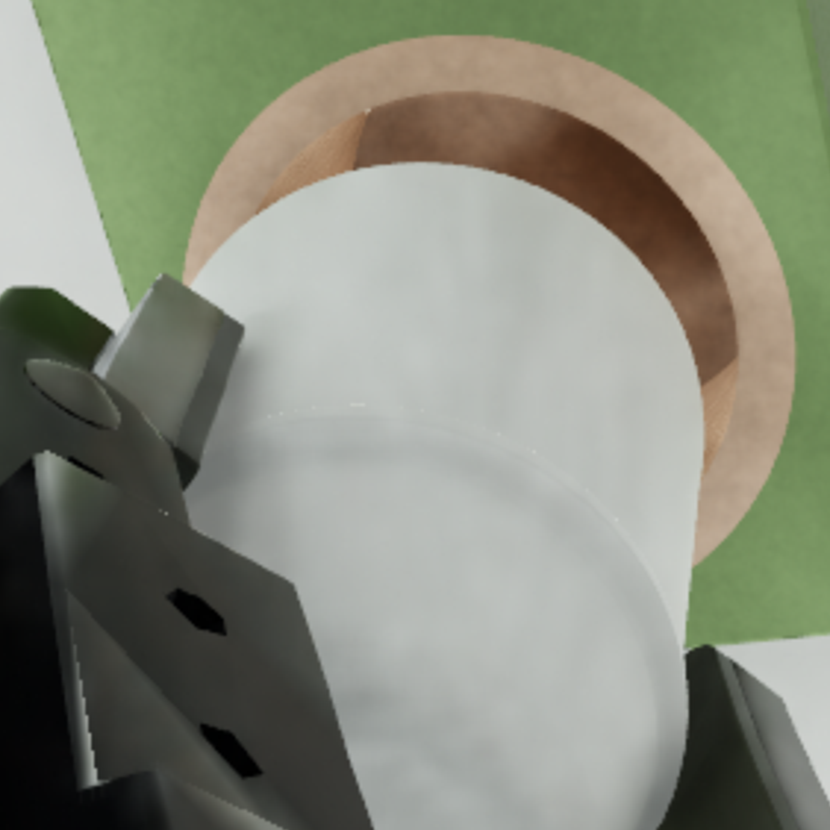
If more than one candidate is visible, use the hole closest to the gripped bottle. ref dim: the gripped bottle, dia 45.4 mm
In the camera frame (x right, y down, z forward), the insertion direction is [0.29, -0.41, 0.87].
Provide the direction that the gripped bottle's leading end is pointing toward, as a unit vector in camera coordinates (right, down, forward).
[0.10, -0.37, 0.92]
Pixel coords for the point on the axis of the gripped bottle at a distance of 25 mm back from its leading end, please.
(400, 553)
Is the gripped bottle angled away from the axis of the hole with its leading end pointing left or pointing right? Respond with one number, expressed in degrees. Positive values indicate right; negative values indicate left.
-11
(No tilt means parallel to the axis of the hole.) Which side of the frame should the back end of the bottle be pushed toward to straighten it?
Left
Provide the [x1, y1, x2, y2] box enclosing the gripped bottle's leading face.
[155, 161, 702, 672]
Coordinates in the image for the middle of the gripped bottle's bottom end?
(426, 428)
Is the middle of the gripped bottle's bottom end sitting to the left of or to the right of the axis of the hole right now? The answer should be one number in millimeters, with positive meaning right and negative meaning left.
0
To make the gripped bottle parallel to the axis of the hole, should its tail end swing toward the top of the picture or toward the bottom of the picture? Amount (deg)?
3° down
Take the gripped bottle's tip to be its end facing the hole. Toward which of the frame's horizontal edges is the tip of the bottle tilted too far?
Toward the bottom edge
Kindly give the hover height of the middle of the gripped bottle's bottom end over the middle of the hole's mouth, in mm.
18
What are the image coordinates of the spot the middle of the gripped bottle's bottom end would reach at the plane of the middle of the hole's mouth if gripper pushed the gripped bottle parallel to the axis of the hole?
(477, 351)
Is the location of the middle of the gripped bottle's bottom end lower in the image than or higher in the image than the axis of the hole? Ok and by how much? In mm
0 mm
